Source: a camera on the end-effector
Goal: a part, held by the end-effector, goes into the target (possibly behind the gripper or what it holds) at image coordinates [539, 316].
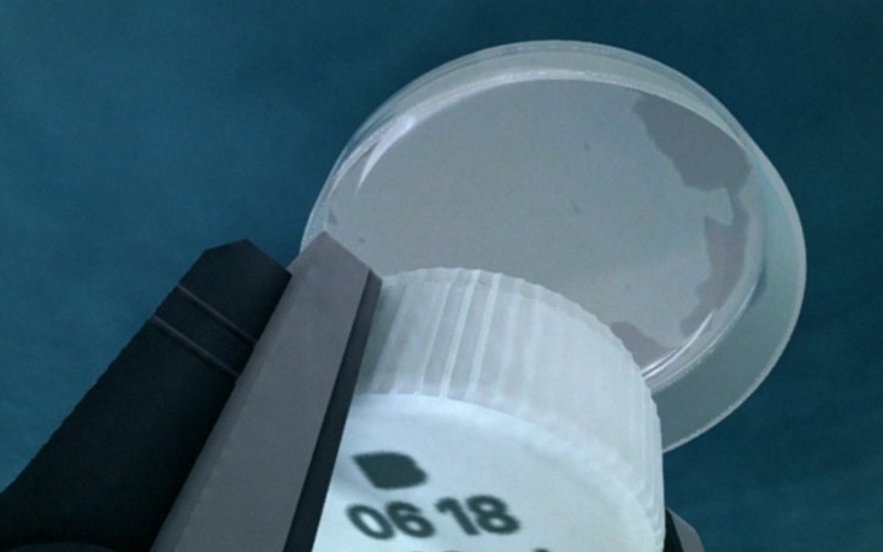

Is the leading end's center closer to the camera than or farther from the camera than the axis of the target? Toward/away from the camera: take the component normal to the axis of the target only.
farther
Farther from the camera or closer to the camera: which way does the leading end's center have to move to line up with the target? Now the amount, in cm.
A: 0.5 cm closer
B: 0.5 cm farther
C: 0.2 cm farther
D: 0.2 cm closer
A
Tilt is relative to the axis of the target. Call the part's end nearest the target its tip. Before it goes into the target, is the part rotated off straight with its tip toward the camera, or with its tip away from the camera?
It's rotated with its tip toward the camera.
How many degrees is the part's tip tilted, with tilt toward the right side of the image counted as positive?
8°
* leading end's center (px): [472, 398]
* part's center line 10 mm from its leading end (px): [456, 470]
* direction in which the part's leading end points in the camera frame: [0.22, -0.62, 0.75]
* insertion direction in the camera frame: [0.09, -0.57, 0.82]
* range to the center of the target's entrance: 8.1 cm
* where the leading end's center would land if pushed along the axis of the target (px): [474, 347]
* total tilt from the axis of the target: 9°
